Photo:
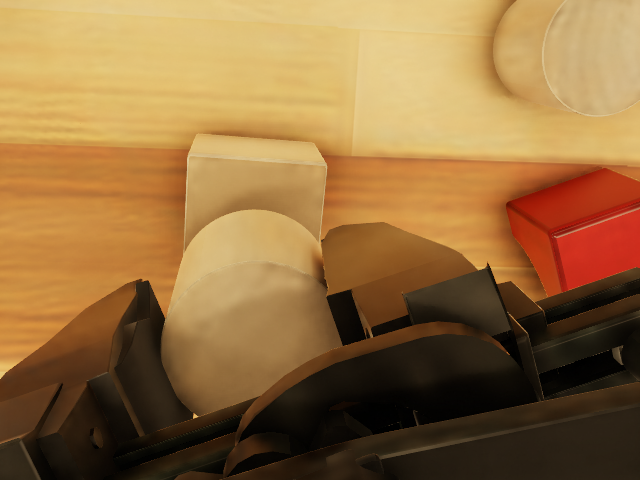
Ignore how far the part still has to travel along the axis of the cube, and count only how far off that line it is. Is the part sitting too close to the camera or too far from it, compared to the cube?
Too far
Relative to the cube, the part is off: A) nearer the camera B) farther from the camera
B
